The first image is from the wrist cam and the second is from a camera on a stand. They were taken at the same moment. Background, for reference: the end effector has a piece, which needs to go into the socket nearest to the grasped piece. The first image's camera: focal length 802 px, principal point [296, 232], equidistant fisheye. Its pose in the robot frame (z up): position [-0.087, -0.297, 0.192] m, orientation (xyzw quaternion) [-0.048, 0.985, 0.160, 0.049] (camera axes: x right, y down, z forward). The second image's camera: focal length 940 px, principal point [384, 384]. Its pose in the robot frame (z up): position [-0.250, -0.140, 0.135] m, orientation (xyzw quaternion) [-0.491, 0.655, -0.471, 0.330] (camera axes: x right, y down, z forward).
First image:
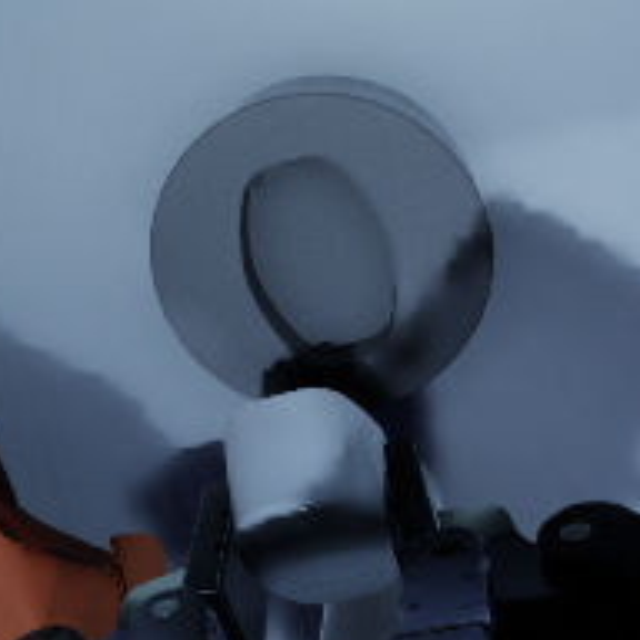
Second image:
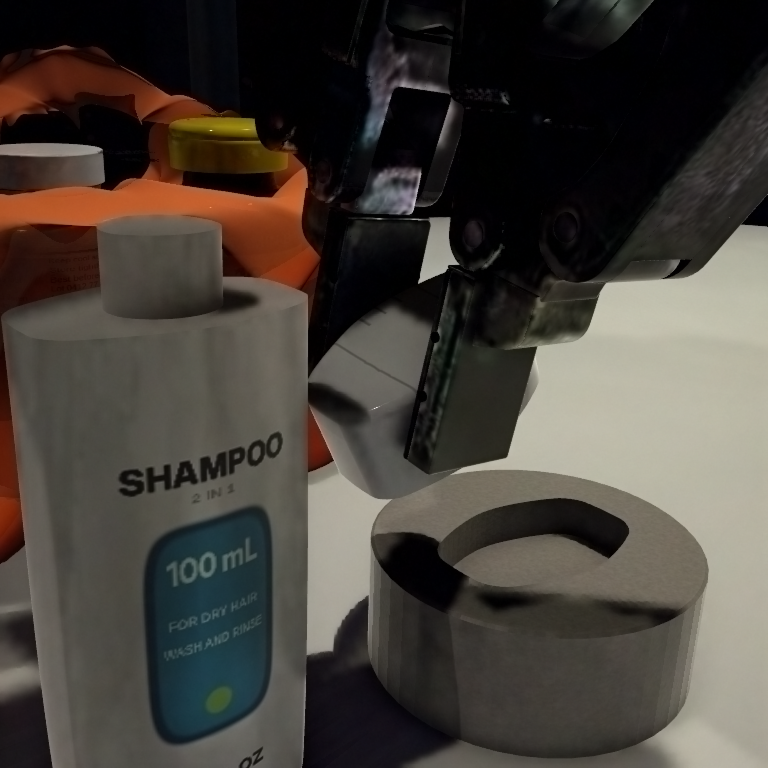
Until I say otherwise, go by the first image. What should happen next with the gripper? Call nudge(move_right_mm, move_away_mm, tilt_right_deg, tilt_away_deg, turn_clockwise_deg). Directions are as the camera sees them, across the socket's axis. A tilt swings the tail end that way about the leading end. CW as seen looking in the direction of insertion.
nudge(-5.9, -26.6, -17, -22, 0)
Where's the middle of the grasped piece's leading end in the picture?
[308, 458]
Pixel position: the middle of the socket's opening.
[318, 266]
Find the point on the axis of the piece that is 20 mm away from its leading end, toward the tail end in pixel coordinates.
[323, 550]
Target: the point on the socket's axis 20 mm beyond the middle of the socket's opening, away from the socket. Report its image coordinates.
[309, 301]
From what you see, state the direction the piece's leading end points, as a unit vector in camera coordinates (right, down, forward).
[-0.13, -0.67, 0.73]
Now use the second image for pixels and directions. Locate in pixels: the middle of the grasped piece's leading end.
[439, 417]
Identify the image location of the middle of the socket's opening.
[535, 538]
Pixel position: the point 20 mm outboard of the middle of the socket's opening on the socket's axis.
[543, 459]
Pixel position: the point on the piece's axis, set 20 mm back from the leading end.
[415, 345]
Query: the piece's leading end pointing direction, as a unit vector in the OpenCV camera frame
[0.27, 0.72, 0.64]
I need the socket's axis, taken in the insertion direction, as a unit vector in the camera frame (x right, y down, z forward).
[-0.03, 0.94, 0.34]
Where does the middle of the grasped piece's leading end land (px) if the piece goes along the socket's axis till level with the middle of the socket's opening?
[431, 561]
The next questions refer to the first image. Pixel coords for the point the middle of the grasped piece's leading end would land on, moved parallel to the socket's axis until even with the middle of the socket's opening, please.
[323, 376]
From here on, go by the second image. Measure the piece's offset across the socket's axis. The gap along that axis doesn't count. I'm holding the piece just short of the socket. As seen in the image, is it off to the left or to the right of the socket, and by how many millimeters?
To the left, 22.9 mm
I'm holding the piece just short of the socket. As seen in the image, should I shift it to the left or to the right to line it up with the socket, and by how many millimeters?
To the right, 22.9 mm
